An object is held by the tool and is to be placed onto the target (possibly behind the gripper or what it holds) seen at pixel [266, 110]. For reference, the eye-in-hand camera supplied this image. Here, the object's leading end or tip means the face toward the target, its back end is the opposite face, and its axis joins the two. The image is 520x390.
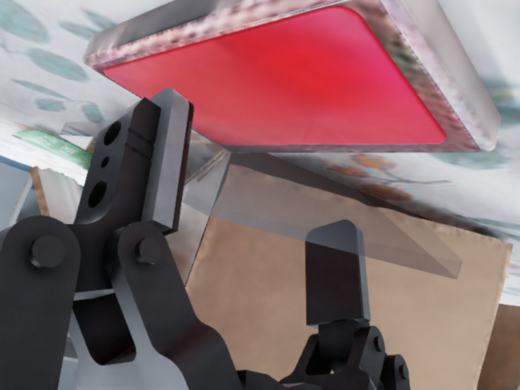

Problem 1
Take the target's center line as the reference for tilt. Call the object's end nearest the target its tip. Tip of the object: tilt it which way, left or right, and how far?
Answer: 5° to the left
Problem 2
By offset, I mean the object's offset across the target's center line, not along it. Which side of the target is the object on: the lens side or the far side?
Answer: the far side
